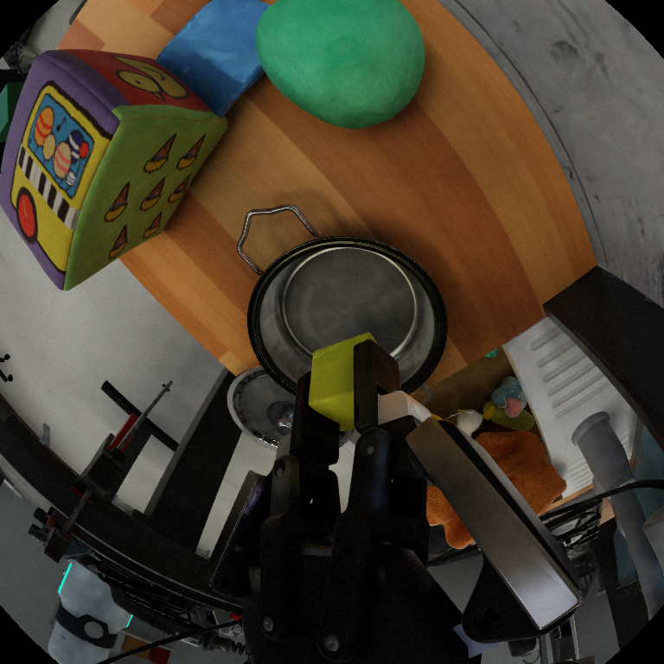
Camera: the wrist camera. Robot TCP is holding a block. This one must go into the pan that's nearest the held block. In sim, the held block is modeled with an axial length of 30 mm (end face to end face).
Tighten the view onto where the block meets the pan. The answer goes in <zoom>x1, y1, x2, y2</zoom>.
<zoom>220, 210, 550, 540</zoom>
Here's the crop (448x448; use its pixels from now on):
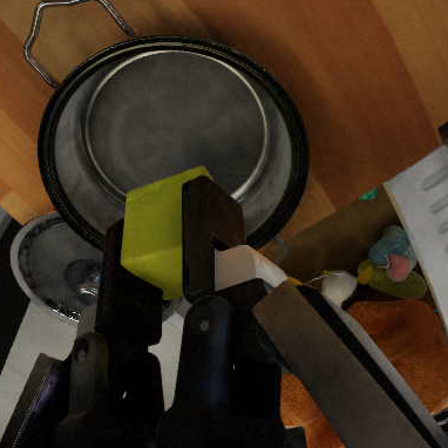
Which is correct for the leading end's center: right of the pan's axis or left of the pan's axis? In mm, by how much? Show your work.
Leading end at [182, 201], pan at [170, 174]
Gap along the axis ≈ 7.5 mm
Pushed straight in, it lands at [183, 189]
Its miss has a component of 14.9 px right
Scale that way ≈ 2.75 px/mm
Offset = 14.9 / 2.75 = 5.4 mm
Answer: Right, 5.4 mm
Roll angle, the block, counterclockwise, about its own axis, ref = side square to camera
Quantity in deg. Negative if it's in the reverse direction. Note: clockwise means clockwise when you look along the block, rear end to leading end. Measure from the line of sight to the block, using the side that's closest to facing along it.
+26
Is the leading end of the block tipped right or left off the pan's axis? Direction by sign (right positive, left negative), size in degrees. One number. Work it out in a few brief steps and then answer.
Leading end at [182, 201]
10 mm back along its center line: [183, 224]
If it were straight, that would be at [181, 219]
The difference has a component of 2.6 px right
At about 3.0 px/mm, that's 2.6 / 3.0 = 0.9 mm
Its rear end leans asin(0.9 / 10) = 5° that way, so its leading end points left
Answer: -5
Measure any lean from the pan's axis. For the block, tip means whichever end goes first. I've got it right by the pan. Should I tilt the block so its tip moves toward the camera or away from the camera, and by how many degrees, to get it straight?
Tip away from the camera, 14°
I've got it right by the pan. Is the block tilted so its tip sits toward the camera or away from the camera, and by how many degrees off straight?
Tip toward the camera, 14°
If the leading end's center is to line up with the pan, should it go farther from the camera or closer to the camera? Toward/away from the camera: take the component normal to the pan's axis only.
Closer
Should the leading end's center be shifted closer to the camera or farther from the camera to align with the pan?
Closer
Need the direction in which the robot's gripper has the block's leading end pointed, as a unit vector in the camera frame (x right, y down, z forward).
[0.04, -0.71, 0.70]
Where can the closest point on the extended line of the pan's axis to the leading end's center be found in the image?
[168, 186]
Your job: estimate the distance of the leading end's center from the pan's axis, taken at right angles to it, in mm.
8.0 mm
